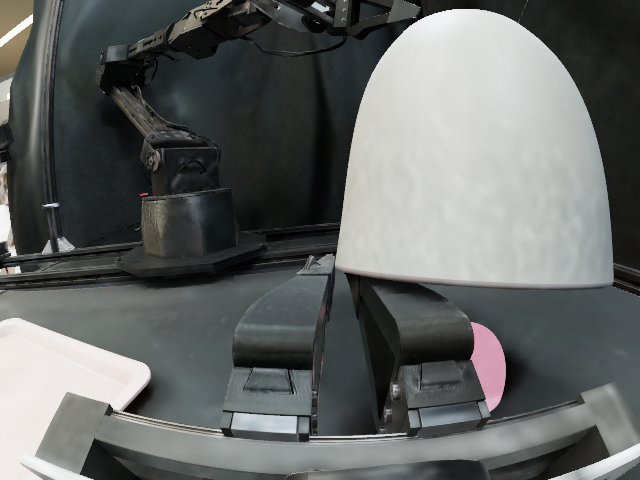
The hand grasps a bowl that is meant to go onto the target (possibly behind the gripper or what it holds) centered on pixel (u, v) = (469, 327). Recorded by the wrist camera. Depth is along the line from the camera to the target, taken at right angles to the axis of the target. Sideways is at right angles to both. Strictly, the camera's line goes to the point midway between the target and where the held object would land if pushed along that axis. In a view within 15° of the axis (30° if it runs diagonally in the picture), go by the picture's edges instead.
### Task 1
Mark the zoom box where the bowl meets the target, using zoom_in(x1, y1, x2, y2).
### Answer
zoom_in(260, 60, 640, 440)
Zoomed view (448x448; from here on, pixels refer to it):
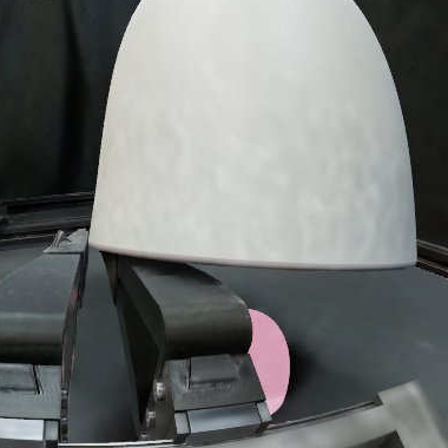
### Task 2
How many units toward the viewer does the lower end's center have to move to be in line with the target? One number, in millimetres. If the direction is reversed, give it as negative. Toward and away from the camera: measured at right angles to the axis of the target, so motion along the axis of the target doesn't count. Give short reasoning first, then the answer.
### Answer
Lower end at x=252, y=255, target at x=247, y=315
Gap along the axis ≈ 24.1 mm
Pushed straight on, it lands at x=246, y=312
Its miss has a component of 2.8 px away from the viewer
Scale that way ≈ 1.14 px/mm
Offset = 2.8 / 1.14 = 2.5 mm
Answer: 2.5
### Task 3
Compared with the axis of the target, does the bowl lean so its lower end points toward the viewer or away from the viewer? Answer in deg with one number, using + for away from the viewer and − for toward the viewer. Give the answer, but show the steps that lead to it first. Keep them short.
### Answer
If it were straight, the bowl would be seen about 72° from end-on
It's seen about 87° from end-on
Its tail end leans 87 - 72 = 15° away from the viewer, so its lower end points toward the viewer
Answer: -15
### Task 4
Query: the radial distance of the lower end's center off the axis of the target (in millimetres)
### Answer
2.5 mm
